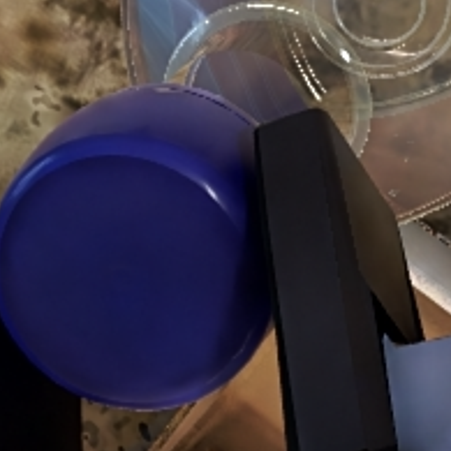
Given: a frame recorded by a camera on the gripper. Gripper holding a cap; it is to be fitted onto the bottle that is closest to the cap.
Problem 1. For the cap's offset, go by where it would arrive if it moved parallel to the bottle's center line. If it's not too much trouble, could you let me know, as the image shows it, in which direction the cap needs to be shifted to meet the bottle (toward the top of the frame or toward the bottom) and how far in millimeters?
Toward the top of the frame, 3.6 mm

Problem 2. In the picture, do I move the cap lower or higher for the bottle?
Move it higher in the picture.

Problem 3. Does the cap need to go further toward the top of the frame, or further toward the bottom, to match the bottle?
Further toward the top

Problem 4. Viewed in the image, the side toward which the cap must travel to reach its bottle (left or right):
Right

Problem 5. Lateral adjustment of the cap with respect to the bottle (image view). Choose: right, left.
Right

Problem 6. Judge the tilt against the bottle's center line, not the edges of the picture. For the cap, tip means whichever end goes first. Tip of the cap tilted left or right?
Left

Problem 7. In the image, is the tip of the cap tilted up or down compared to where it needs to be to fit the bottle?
up
